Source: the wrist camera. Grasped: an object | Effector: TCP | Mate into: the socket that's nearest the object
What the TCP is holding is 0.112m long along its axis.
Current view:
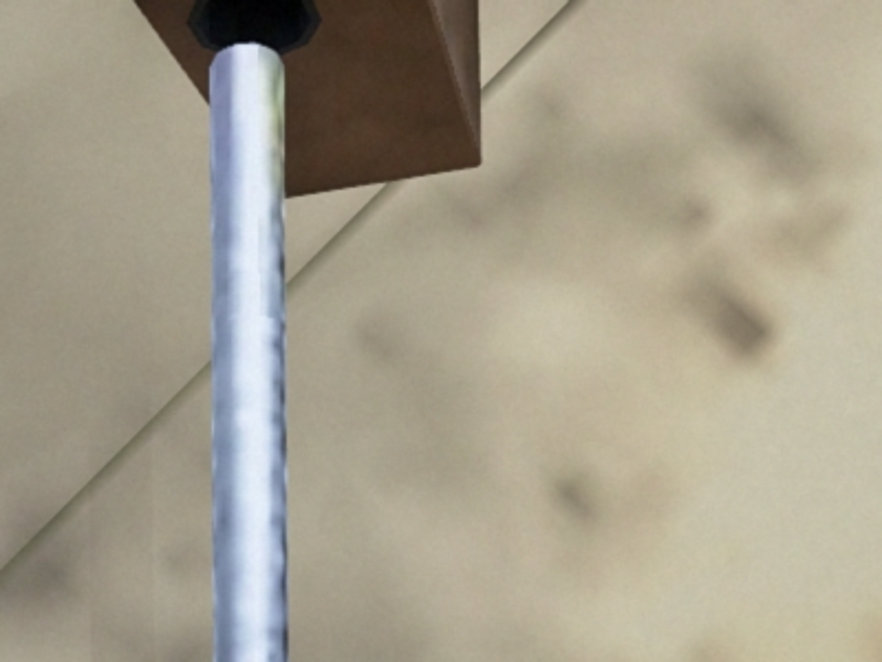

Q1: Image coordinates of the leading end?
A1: (246, 60)

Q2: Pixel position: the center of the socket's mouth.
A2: (254, 21)

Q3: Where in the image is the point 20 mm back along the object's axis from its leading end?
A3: (248, 295)

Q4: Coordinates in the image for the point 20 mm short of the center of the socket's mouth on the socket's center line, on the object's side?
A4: (254, 257)

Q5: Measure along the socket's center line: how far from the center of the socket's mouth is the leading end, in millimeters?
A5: 2.4 mm

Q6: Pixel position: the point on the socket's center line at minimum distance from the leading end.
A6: (254, 49)

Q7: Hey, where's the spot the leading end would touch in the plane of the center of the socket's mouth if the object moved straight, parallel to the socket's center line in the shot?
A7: (246, 33)

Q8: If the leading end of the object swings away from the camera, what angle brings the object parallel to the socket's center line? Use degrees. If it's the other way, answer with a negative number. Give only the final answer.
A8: 2

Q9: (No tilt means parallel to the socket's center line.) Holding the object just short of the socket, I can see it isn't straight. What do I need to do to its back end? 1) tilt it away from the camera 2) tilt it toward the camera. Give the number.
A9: 2

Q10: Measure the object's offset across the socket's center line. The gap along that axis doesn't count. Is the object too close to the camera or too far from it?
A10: Too far

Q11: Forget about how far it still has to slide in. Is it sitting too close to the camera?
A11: No

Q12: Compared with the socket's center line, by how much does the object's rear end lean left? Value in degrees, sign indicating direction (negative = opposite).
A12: 0

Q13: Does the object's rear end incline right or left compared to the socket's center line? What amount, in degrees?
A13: 0°

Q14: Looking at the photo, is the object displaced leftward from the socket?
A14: Yes
